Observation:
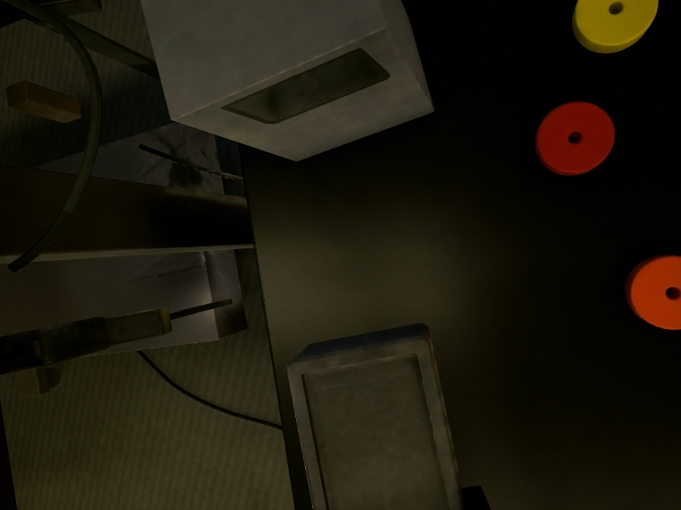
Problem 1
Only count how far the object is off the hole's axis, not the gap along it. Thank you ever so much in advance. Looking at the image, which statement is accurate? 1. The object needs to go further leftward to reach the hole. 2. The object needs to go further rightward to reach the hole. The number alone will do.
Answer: 2
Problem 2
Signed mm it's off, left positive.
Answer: 5.4 mm
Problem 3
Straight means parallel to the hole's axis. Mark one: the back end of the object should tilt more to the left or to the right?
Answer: right
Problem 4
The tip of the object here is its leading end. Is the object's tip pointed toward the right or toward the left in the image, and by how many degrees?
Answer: Toward the right, 3°
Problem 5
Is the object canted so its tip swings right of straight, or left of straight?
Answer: Right
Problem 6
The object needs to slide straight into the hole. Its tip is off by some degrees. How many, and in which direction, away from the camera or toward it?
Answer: 2 degrees, toward the camera.
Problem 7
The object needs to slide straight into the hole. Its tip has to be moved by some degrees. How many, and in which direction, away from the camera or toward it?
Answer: 2 degrees, away from the camera.
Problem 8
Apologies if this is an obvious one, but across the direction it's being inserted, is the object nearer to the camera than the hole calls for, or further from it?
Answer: nearer
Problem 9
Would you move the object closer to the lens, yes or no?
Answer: No
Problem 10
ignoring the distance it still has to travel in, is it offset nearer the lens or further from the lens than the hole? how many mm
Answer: nearer the lens, 13.6 mm
